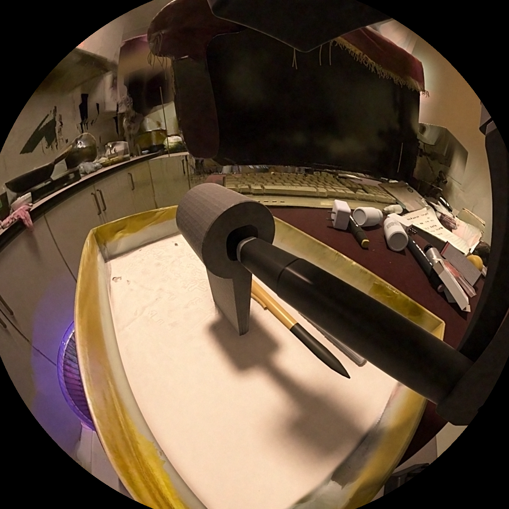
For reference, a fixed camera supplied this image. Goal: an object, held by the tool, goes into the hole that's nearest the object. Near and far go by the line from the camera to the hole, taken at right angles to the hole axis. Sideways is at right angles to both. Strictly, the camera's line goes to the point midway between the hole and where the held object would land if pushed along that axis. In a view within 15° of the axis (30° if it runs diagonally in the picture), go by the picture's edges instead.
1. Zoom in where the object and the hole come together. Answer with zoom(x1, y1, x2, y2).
zoom(200, 200, 350, 350)
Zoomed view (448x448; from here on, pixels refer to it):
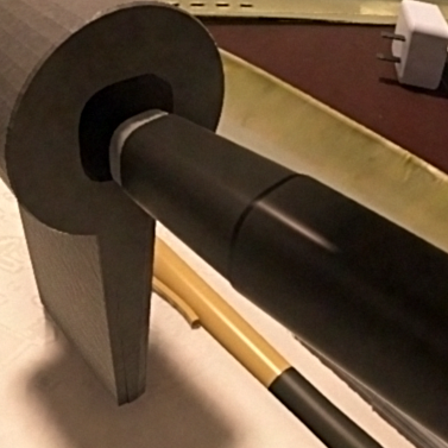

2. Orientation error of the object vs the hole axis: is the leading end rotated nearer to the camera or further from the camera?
Nearer

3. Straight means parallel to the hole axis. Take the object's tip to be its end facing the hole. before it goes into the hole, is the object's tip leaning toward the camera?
yes

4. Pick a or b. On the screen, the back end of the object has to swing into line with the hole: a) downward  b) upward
a

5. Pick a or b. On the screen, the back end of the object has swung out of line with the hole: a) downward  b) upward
b

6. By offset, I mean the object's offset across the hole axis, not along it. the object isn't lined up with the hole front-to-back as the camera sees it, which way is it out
back, away from the camera

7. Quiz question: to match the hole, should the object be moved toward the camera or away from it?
Toward it

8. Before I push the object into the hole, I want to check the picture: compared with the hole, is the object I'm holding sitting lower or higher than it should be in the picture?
lower

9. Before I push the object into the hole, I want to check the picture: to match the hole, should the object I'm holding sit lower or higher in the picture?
higher
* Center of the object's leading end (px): (137, 145)
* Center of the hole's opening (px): (128, 128)
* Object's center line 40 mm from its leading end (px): (369, 294)
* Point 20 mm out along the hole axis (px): (216, 198)
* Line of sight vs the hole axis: 44°
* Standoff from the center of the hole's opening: 0.002 m
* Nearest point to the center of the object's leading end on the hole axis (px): (136, 135)
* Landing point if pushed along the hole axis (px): (128, 138)
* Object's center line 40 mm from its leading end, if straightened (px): (348, 316)
